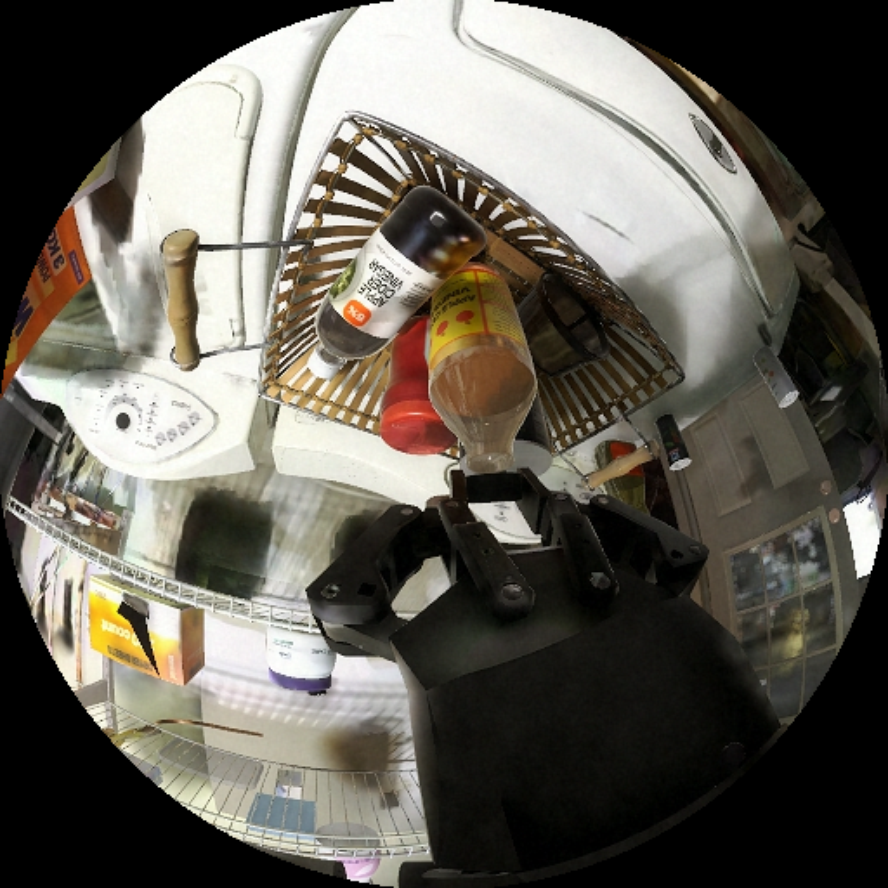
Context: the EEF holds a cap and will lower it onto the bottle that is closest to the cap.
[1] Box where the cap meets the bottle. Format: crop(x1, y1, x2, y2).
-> crop(420, 400, 600, 580)
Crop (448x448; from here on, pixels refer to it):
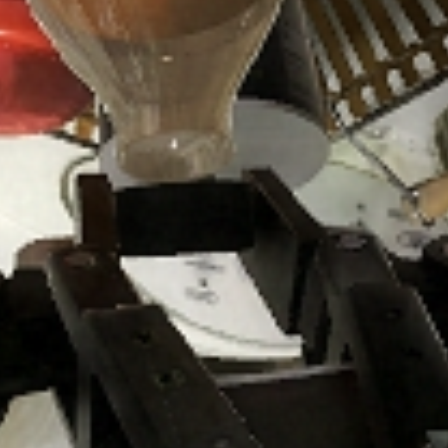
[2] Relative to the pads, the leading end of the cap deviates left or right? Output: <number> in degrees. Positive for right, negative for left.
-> -1
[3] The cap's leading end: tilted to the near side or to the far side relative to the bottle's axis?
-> Near side
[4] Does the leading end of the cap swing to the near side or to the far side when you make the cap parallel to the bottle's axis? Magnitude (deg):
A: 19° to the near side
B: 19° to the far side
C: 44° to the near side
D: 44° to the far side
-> B
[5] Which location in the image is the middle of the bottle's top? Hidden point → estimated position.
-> (175, 158)
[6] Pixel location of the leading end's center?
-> (181, 188)
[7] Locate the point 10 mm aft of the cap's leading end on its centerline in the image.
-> (183, 235)
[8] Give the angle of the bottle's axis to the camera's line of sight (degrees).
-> 63
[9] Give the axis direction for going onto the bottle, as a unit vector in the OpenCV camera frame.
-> [0.01, -0.86, 0.51]
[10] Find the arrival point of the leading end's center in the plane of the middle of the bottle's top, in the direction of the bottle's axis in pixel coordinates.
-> (178, 152)
